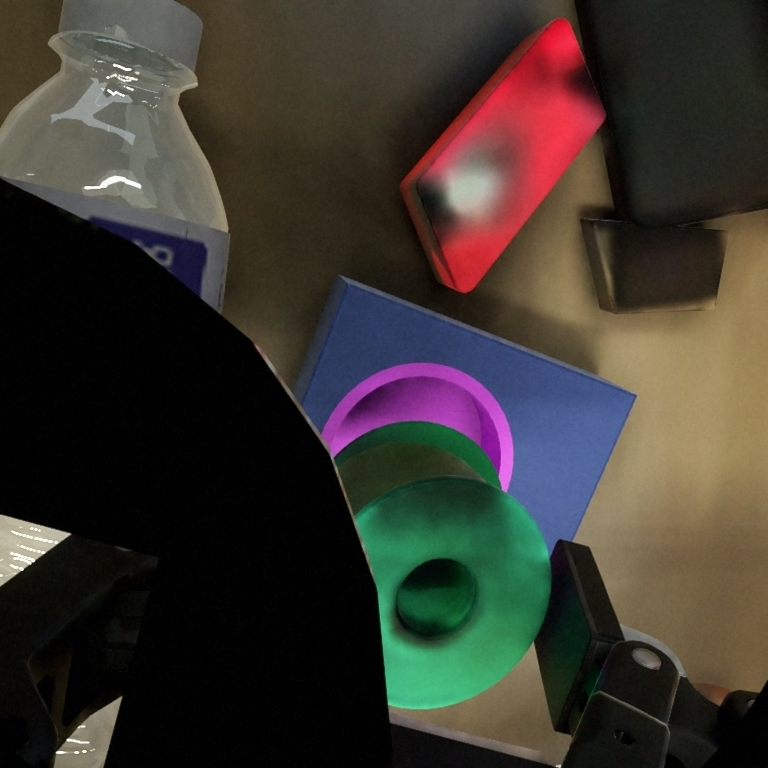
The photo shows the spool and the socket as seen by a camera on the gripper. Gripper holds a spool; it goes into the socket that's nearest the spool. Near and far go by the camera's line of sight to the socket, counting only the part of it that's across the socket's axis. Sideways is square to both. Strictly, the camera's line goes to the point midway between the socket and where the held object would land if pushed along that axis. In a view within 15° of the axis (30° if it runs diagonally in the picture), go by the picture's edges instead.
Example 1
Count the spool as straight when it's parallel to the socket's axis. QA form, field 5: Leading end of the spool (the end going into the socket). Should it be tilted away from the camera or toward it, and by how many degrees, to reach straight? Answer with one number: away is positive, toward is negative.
4°
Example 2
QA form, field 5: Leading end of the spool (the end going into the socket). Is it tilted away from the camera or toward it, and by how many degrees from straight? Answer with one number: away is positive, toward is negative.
-4°
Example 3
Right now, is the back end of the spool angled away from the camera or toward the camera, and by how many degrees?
Away from the camera, 4 degrees
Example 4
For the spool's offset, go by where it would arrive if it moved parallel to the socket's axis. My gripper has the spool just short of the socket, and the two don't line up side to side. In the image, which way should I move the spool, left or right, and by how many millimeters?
Right, 8.5 mm
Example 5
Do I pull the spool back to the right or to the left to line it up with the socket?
right
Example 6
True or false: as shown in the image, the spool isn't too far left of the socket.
False
